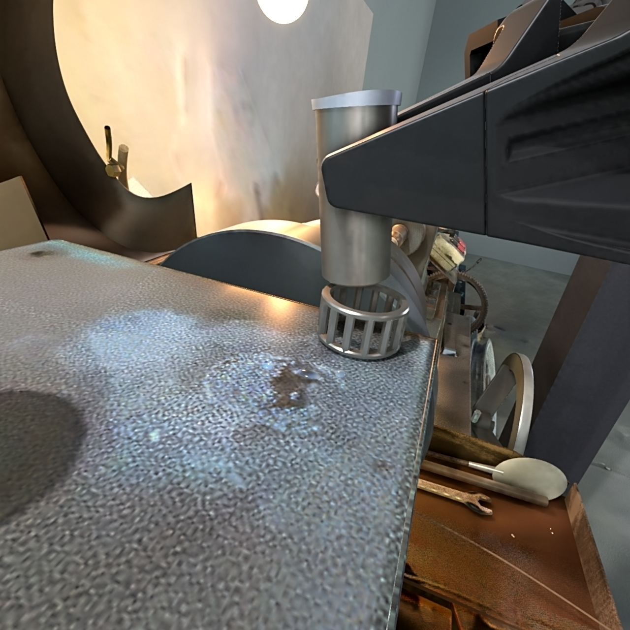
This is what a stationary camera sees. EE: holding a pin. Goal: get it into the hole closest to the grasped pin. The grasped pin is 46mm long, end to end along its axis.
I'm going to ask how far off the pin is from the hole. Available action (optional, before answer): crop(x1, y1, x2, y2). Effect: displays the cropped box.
crop(240, 30, 540, 330)
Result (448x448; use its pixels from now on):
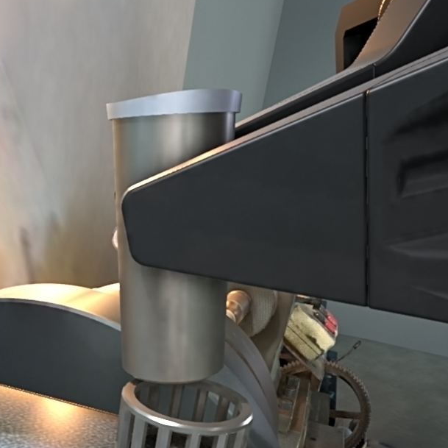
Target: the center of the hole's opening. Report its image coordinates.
[187, 398]
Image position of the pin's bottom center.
[172, 365]
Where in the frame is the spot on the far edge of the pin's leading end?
[176, 349]
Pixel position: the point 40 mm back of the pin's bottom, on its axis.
[173, 137]
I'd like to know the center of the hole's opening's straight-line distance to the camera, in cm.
10.6 cm
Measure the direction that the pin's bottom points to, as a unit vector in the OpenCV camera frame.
[0.05, 0.89, 0.45]
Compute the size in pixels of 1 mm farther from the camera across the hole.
2.0
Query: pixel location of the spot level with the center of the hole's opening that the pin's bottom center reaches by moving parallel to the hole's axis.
[170, 381]
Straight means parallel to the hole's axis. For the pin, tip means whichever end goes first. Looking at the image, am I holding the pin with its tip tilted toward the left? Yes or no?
No
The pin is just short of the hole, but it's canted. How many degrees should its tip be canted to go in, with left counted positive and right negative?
+9°
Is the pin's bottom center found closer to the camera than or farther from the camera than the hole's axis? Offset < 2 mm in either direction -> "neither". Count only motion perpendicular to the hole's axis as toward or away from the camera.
farther
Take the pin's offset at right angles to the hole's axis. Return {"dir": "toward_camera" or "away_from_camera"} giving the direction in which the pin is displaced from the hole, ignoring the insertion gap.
{"dir": "away_from_camera"}
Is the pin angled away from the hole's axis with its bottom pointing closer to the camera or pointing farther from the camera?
farther
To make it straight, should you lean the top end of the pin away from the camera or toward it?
away
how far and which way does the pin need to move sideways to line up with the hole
3.9 mm right
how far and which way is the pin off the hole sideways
3.9 mm left
